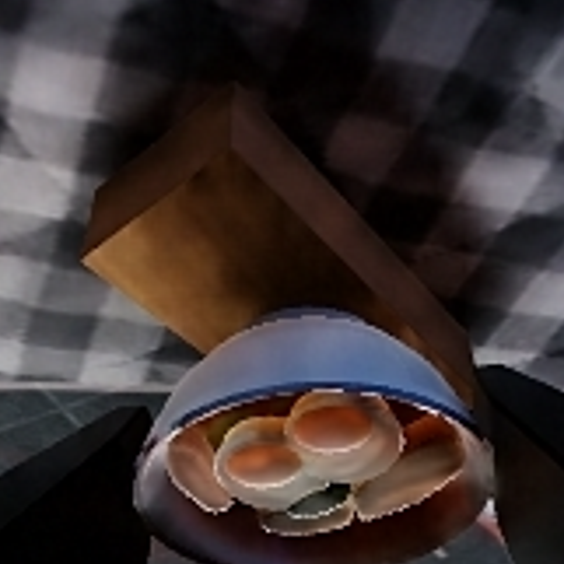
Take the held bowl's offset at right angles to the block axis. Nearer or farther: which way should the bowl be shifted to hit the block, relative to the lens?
Farther
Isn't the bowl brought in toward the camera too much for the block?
Yes
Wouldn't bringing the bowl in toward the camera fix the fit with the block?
No
